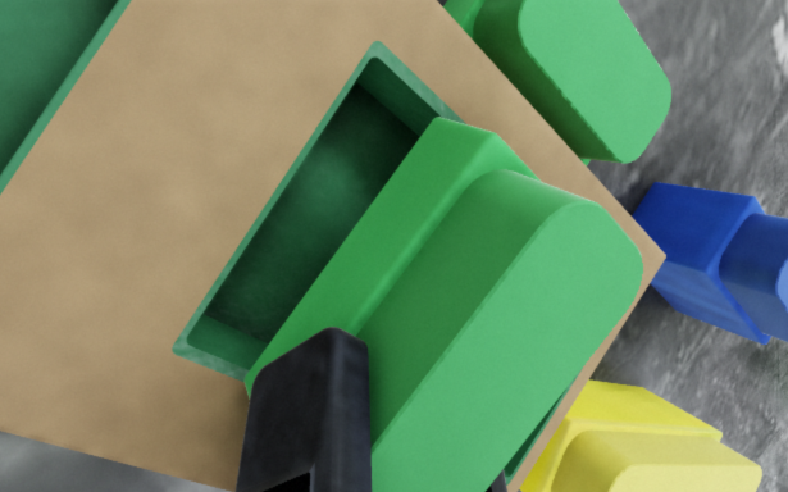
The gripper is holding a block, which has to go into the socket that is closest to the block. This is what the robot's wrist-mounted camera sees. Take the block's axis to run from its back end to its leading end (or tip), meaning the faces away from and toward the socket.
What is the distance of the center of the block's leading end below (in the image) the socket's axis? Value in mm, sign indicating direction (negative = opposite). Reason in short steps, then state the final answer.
Leading end at [393, 285], socket at [346, 240]
Gap along the axis ≈ 4.4 mm
Pushed straight in, it lands at [384, 279]
Its miss has a component of 44.2 px toward the bottom of the picture
Scale that way ≈ 4.59 px/mm
Offset = 44.2 / 4.59 = 9.6 mm
So: 9.6
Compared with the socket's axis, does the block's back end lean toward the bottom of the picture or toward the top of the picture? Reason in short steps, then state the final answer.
Leading end at [393, 285]
30 mm back along its center line: [475, 368]
If it were straight, that would be at [479, 347]
The difference has a component of 21.4 px toward the bottom of the picture
At about 5.81 px/mm, that's 21.4 / 5.81 = 3.7 mm
Its back end leans asin(3.7 / 30) = 7° that way, so its leading end points toward the top of the picture
So: Down
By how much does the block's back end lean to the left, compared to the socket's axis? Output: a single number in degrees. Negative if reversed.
0
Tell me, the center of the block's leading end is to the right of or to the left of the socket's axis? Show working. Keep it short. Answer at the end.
Leading end at [393, 285], socket at [346, 240]
Gap along the axis ≈ 4.4 mm
Pushed straight in, it lands at [384, 279]
Its miss has a component of 37.8 px to the right
Scale that way ≈ 4.48 px/mm
Offset = 37.8 / 4.48 = 8.4 mm
So: Right
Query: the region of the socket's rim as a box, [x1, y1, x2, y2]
[183, 53, 481, 400]
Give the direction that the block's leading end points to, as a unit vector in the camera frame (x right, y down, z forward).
[-0.42, -0.38, 0.82]
